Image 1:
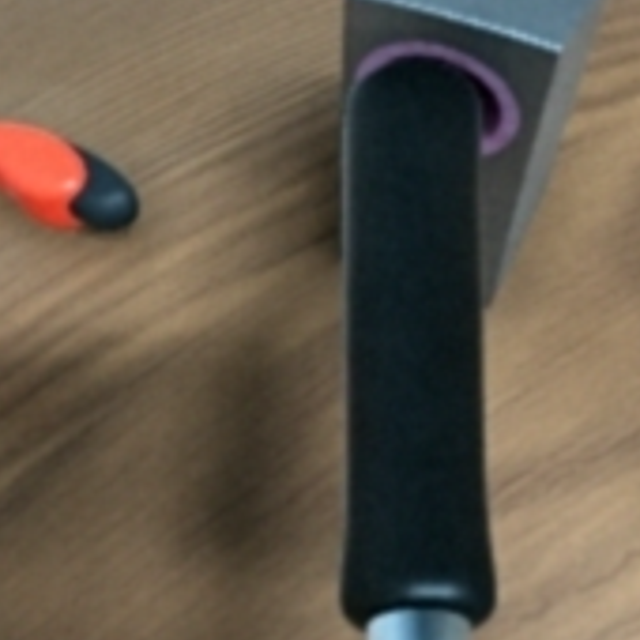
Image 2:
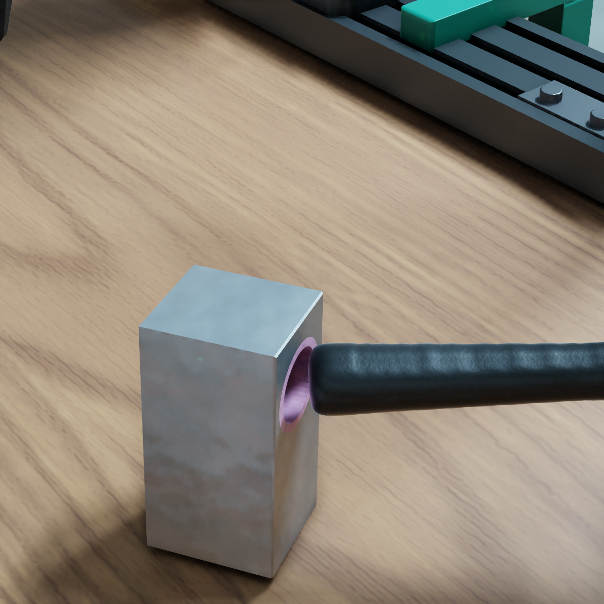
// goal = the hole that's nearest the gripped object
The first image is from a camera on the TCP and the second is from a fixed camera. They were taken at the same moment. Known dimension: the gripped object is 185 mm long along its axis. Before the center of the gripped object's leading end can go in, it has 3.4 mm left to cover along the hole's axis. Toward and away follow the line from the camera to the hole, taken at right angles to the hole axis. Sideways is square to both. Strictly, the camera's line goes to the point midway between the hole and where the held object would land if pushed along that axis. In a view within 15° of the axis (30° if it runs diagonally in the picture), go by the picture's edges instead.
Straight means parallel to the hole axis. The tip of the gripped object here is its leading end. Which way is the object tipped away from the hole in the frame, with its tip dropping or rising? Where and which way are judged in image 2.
dropping
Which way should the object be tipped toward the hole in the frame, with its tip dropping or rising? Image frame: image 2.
rising
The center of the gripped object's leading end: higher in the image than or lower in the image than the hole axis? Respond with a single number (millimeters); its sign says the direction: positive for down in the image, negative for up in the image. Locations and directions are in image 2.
-1.7
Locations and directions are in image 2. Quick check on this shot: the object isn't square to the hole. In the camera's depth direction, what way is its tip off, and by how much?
Toward the camera, 16°
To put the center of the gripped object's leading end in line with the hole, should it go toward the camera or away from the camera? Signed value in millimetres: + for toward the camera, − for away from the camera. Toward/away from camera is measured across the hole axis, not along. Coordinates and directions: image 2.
-4.4
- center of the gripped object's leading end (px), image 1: (413, 91)
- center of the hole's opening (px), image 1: (435, 101)
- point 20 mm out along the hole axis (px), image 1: (383, 181)
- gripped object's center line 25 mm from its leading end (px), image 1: (412, 202)
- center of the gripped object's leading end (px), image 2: (308, 379)
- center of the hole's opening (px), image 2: (298, 384)
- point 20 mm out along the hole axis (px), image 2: (376, 402)
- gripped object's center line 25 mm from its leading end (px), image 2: (411, 376)
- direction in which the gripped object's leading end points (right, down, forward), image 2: [-1.00, 0.03, 0.00]
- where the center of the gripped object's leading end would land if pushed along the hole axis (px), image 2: (295, 377)
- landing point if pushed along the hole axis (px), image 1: (422, 79)
